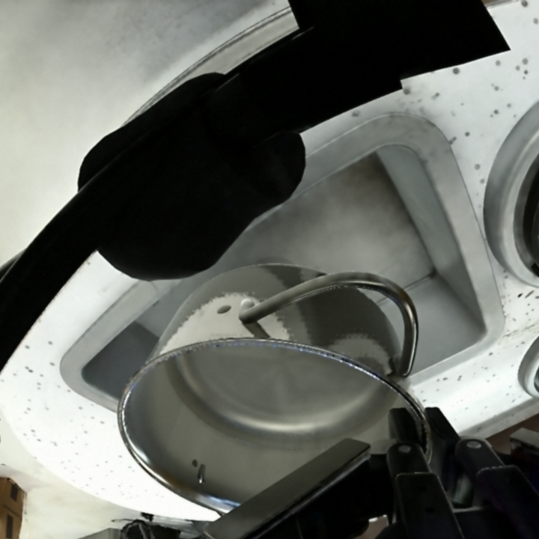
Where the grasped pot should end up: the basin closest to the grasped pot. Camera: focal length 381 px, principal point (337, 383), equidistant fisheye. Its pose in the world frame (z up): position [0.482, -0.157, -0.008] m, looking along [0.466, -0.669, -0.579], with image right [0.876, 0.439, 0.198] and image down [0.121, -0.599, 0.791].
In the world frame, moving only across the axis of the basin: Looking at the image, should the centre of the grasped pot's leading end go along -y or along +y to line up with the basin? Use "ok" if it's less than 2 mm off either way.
-y
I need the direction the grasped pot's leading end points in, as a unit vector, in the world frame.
[0.23, -0.03, -0.97]
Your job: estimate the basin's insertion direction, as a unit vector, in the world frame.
[0.00, 0.00, -1.00]
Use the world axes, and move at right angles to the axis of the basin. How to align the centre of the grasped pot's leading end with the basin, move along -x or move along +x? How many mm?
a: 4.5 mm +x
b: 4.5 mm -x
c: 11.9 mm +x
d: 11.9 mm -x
c
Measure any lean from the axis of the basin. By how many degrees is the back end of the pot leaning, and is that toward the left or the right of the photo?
11°, toward the left.
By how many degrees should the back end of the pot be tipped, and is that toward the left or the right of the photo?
11°, toward the right.
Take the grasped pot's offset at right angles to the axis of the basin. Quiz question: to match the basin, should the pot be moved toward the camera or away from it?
Away from it
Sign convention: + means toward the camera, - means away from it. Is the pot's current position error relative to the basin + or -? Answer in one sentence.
The error is +.
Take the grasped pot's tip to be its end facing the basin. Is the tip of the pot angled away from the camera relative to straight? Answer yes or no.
yes
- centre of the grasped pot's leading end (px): (284, 358)
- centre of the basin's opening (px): (288, 353)
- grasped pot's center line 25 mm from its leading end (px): (279, 394)
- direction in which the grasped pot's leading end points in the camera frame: [0.00, -0.72, 0.69]
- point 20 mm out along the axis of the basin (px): (292, 380)
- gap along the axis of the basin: 21.7 mm
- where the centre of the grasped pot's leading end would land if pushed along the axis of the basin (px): (279, 328)
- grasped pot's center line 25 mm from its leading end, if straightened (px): (290, 398)
